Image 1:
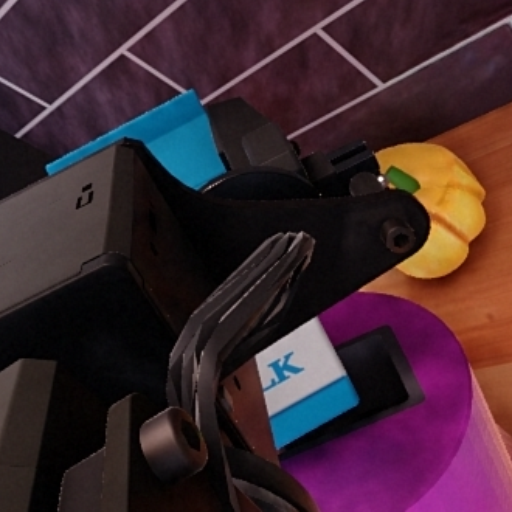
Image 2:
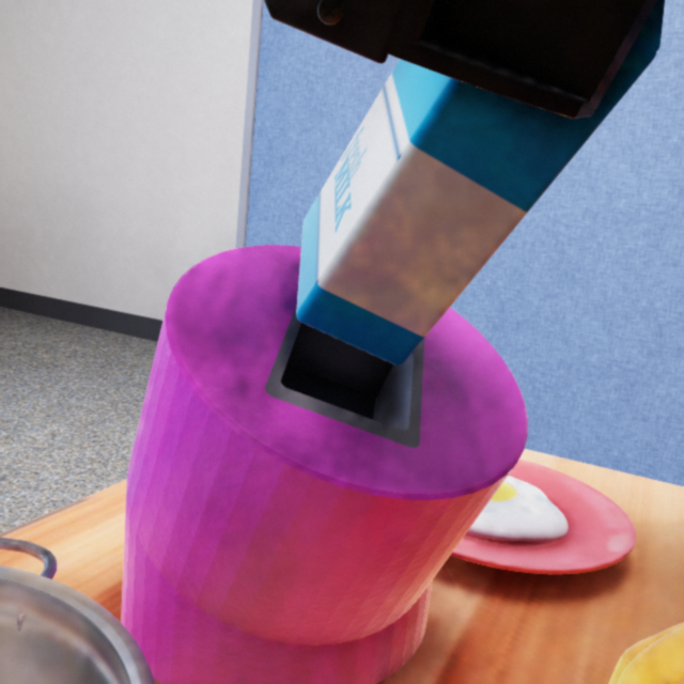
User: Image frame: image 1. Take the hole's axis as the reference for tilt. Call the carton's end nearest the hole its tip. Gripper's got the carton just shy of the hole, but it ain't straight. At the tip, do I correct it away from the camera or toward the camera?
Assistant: Away
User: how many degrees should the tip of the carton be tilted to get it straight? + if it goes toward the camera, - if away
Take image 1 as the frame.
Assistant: -10°
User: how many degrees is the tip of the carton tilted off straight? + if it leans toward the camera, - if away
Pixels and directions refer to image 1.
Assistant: +10°
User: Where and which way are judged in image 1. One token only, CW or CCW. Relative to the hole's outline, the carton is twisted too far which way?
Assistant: CCW
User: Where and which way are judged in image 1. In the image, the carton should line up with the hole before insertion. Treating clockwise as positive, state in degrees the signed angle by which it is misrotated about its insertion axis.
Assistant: -9°
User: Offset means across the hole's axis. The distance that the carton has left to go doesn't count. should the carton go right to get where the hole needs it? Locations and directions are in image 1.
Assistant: yes
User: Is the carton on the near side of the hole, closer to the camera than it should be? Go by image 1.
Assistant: Yes
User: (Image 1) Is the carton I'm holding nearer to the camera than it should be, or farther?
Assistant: It's nearer than it should be.
